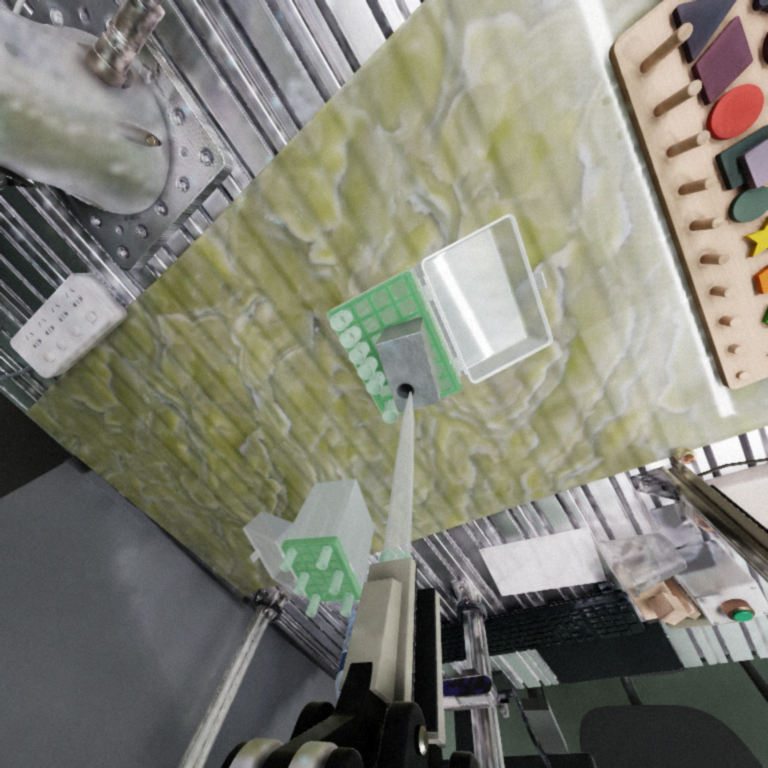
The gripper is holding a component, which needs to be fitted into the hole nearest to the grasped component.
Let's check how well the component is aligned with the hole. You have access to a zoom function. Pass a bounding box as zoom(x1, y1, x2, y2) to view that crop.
zoom(370, 350, 470, 450)
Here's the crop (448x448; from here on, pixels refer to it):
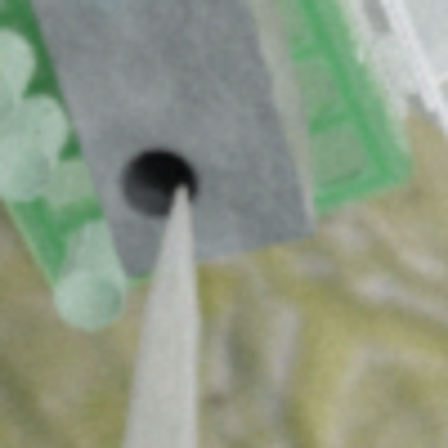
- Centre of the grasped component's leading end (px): [182, 190]
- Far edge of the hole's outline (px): [154, 216]
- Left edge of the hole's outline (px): [123, 177]
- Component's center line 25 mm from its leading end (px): [175, 274]
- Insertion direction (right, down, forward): [0.14, -0.39, 0.91]
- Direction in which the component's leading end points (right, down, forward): [0.12, -0.50, 0.86]
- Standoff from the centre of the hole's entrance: 2.4 mm
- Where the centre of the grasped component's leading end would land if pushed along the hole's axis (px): [182, 185]
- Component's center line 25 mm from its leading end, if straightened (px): [172, 258]

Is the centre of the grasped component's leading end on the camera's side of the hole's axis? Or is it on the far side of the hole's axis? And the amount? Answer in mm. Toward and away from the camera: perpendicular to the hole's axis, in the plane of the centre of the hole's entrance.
0.5 mm to the camera's side

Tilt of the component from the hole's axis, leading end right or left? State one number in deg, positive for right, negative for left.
-2

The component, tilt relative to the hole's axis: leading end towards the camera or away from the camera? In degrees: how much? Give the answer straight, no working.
6 deg towards
